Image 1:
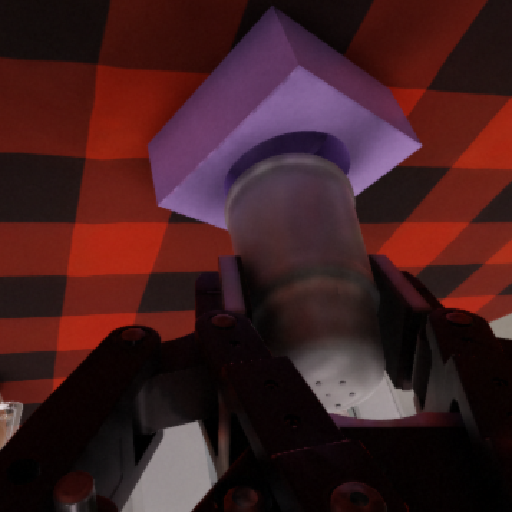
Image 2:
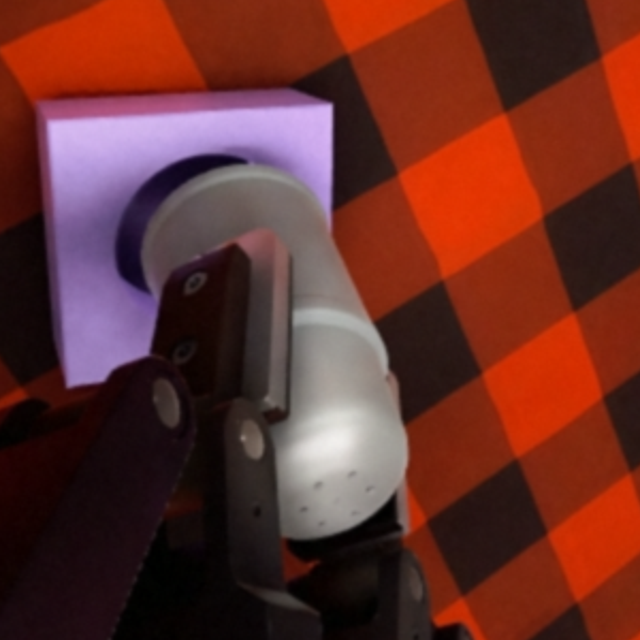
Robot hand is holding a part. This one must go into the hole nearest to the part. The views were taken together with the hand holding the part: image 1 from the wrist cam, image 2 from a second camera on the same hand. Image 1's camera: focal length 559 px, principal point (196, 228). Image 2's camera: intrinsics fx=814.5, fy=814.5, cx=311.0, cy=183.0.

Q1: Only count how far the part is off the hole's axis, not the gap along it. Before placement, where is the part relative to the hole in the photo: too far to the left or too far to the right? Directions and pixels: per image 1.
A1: It's too far to the left.
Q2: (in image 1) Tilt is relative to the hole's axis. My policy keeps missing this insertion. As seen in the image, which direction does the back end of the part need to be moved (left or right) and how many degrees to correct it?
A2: Right, 4 degrees
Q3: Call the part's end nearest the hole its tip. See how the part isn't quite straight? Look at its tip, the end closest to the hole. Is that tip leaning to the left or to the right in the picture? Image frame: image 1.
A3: Right
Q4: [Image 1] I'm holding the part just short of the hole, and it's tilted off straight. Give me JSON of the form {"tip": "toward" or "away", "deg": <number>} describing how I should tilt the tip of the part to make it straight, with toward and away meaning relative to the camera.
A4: {"tip": "toward", "deg": 16}
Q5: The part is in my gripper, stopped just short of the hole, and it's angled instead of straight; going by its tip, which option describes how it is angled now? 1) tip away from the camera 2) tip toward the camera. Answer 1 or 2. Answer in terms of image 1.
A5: 1
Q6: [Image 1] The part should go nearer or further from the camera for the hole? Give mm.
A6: Nearer, 3.8 mm.
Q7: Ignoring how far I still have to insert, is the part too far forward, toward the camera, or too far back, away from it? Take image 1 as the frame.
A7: It's too far back.
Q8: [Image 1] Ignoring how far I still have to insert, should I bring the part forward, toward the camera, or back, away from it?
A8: I should bring it forward.
